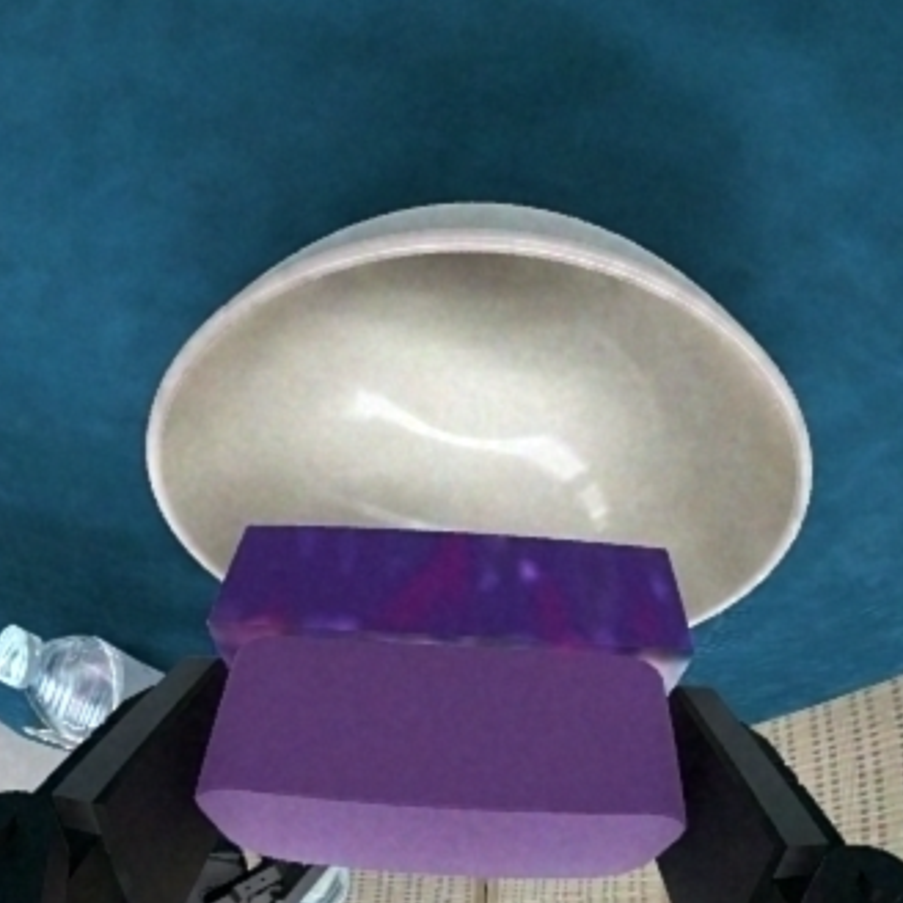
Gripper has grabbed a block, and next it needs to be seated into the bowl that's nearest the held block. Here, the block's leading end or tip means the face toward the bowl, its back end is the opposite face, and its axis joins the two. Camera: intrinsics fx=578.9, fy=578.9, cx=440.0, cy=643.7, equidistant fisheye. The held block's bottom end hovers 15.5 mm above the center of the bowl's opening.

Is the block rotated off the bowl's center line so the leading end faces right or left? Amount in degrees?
left, 1°
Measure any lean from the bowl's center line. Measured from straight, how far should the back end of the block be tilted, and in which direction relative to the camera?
15°, away from the camera
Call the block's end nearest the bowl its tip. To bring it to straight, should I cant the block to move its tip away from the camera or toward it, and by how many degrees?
Tip toward the camera, 15°
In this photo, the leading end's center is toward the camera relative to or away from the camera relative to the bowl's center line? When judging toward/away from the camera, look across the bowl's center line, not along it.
toward
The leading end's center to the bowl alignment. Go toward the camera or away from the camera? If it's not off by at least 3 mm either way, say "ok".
away
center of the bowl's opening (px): (474, 543)
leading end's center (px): (453, 605)
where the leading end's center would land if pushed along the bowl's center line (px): (459, 525)
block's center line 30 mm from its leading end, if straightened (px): (438, 796)
